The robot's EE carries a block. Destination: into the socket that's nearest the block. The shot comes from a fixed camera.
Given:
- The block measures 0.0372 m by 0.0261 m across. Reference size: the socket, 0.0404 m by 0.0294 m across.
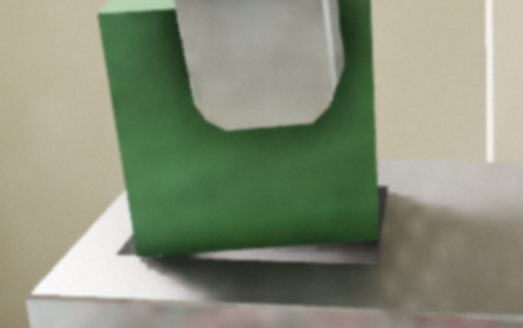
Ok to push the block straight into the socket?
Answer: Not yet. Twist the block 10 degrees clockwise, as seen from its rear end. Then push it straight in.
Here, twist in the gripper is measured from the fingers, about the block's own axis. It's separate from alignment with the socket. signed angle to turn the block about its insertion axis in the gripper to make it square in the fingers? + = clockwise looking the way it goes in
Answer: +10°
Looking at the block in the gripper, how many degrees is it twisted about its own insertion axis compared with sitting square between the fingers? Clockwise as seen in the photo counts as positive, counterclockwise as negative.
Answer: -10°
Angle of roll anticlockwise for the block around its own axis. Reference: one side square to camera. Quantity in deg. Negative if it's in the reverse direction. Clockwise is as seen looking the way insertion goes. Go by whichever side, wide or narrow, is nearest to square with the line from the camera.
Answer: -4
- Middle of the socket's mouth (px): (263, 217)
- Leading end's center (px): (261, 211)
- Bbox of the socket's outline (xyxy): [115, 180, 388, 264]
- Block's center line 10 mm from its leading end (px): (256, 156)
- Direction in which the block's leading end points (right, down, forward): [0.05, 0.93, 0.37]
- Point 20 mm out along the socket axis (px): (255, 104)
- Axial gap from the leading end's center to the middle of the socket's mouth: 1 mm
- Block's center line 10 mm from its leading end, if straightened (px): (257, 156)
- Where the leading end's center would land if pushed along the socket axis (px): (261, 217)
